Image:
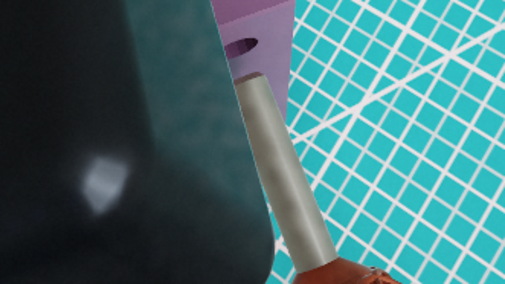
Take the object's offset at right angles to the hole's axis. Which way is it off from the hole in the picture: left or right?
Left

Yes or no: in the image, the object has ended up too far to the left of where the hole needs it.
Yes

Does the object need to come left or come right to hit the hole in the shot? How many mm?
Right, 1 mm

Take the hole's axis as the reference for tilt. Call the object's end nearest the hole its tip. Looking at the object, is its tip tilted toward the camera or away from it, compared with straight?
toward

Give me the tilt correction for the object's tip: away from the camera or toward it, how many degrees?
Away from the camera, 13°

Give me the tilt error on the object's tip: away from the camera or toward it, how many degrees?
Toward the camera, 13°

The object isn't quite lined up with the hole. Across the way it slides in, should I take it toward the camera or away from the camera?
toward

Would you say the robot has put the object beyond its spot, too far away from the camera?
Yes

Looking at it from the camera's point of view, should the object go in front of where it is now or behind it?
front
